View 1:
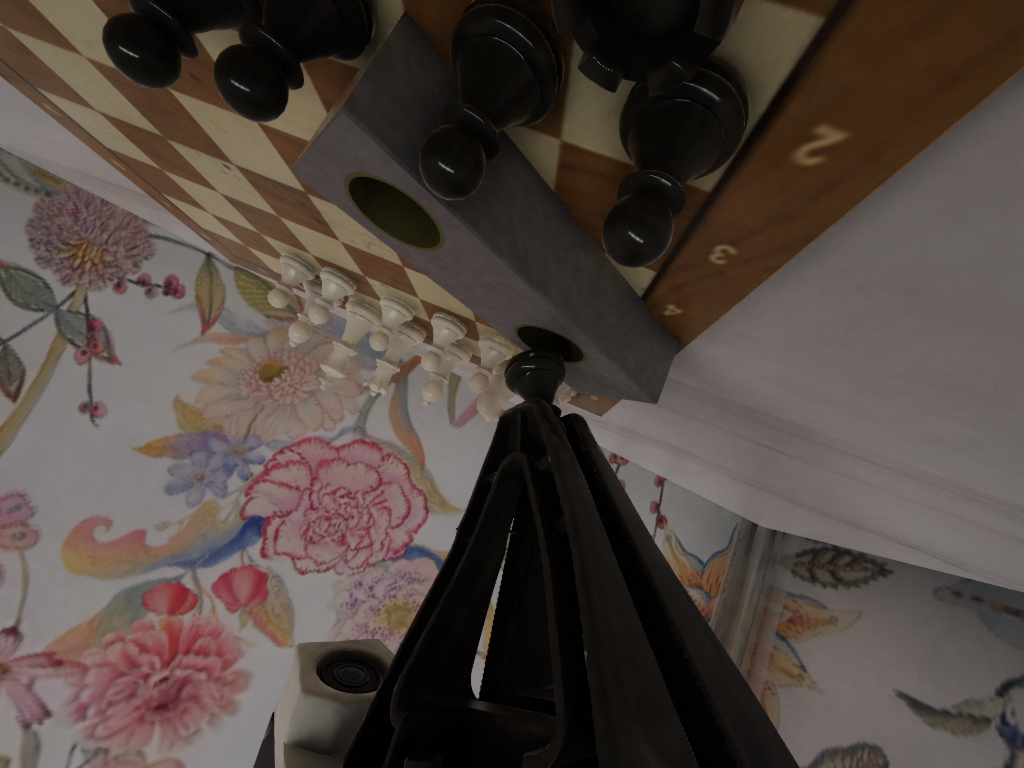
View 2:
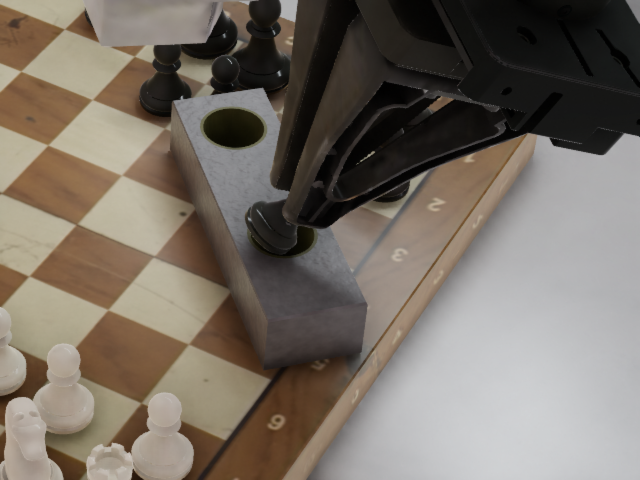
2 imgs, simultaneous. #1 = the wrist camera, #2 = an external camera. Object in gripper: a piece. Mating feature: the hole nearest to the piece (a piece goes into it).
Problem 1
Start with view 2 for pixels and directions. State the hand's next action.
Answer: Swing the piece's tail end 37 deg left and 8 deg closer to the camera, pivoting on its leading end. Move the piece 5 mm right and 5 mm farther from the camera. Then push it straight in.
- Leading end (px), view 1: [533, 366]
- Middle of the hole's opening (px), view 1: [549, 345]
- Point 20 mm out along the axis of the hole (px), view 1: [517, 418]
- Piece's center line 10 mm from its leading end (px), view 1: [540, 398]
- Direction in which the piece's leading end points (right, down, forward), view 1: [-0.14, -0.82, 0.56]
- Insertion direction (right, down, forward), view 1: [0.40, -0.89, 0.22]
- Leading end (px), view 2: [265, 232]
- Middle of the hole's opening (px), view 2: [282, 234]
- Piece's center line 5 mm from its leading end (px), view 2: [278, 221]
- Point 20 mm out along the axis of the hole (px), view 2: [287, 179]
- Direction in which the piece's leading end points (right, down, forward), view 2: [-0.66, 0.60, 0.45]
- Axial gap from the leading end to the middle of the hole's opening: 5 mm
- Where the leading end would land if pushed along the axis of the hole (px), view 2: [264, 245]
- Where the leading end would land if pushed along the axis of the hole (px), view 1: [540, 350]
